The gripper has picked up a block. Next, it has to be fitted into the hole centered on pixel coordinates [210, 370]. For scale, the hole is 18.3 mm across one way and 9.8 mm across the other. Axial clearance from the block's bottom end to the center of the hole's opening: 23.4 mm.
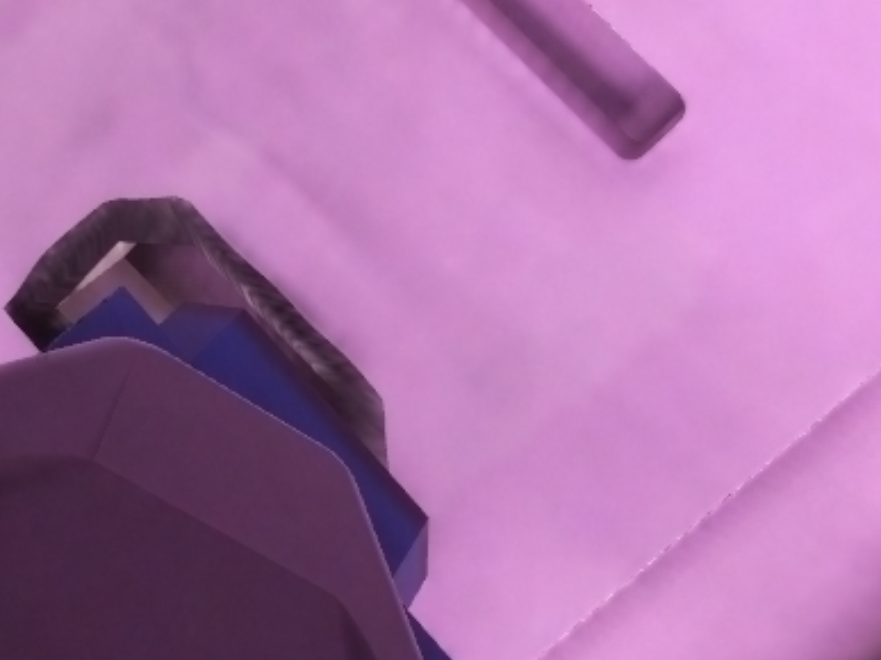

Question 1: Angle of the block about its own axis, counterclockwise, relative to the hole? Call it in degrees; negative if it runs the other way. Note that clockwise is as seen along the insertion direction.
-4
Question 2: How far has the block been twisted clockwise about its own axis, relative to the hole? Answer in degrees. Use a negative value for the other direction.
4
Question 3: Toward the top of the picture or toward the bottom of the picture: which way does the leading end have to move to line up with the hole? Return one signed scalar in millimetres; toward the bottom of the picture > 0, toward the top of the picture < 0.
5.1
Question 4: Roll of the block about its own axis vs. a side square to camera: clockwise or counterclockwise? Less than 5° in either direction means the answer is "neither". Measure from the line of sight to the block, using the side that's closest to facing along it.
clockwise
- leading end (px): (277, 461)
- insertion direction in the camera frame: [0.32, -0.20, 0.93]
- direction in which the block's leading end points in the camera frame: [0.33, -0.21, 0.92]
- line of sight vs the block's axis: 29°
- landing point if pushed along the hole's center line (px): (404, 307)
